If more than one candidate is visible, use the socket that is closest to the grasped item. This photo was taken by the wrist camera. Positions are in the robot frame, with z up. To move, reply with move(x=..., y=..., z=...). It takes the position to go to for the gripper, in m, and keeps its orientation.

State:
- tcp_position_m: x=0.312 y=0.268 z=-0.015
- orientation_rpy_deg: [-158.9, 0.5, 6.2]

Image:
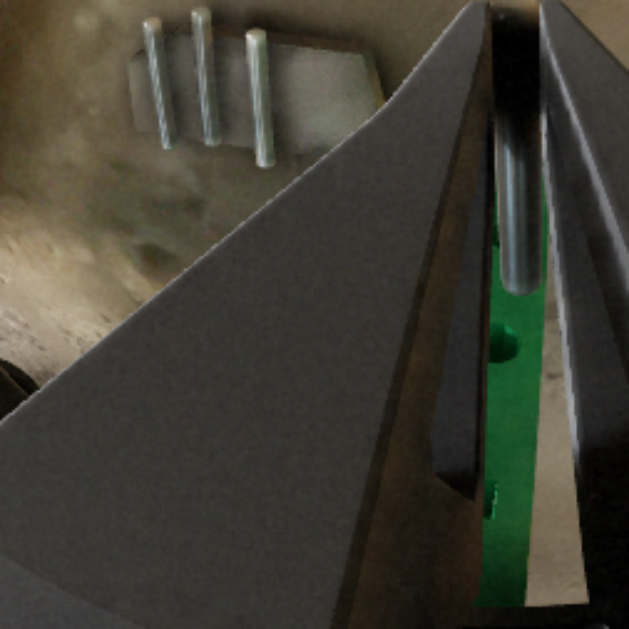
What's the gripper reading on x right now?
0.312
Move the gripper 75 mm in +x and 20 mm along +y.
move(x=0.387, y=0.288, z=-0.015)
